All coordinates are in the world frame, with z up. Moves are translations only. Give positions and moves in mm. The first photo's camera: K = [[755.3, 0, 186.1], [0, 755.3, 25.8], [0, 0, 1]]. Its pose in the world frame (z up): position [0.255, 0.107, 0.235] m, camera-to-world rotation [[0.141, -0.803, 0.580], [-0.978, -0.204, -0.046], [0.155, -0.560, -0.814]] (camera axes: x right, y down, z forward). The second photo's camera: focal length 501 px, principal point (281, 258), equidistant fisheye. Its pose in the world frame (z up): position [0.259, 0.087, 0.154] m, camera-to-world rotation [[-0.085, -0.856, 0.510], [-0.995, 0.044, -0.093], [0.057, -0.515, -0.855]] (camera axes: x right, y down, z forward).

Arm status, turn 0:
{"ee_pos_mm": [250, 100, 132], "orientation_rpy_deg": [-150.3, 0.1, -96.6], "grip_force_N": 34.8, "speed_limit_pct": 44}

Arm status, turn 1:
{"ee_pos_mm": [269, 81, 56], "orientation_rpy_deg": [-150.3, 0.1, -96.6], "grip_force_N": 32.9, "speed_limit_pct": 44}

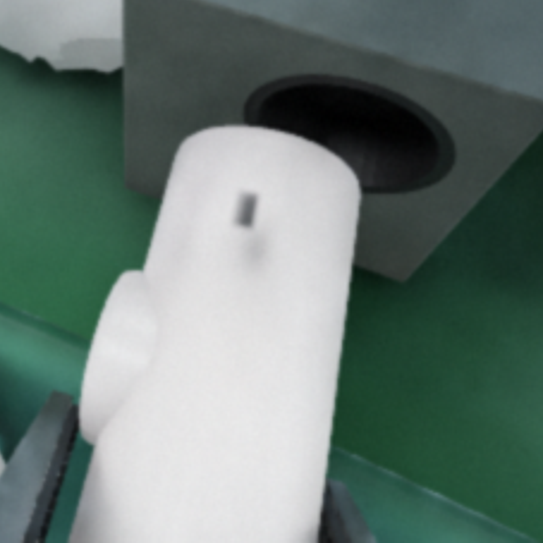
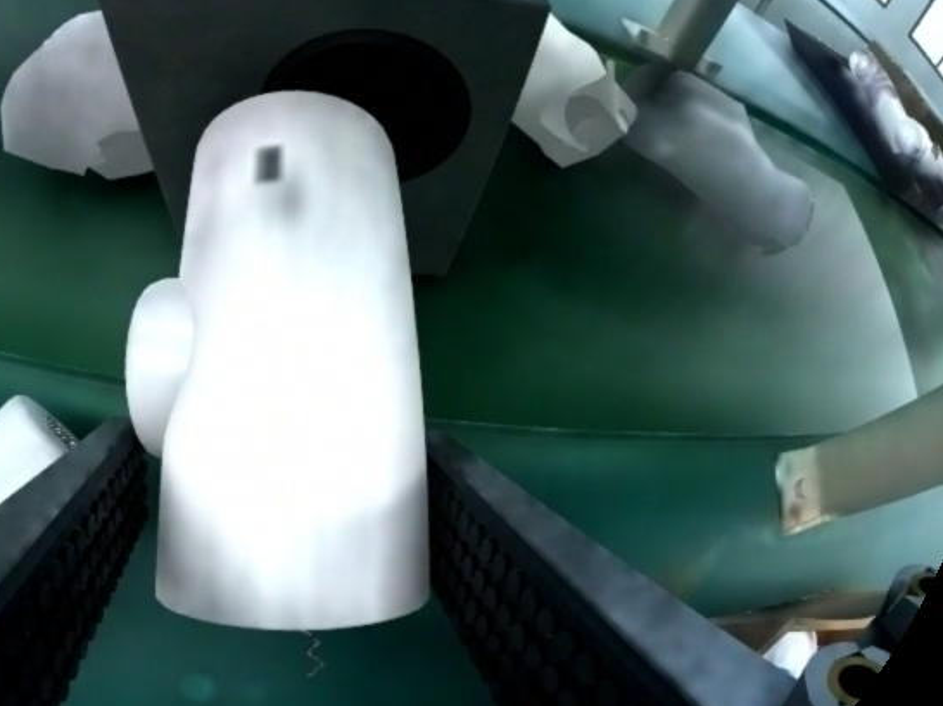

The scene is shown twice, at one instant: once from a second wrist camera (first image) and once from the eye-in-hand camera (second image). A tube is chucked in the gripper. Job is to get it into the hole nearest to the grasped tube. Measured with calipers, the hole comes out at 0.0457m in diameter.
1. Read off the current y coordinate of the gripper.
81 mm
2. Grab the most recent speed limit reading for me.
44%
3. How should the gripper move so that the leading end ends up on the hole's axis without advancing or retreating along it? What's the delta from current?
[-3, -16, 2]
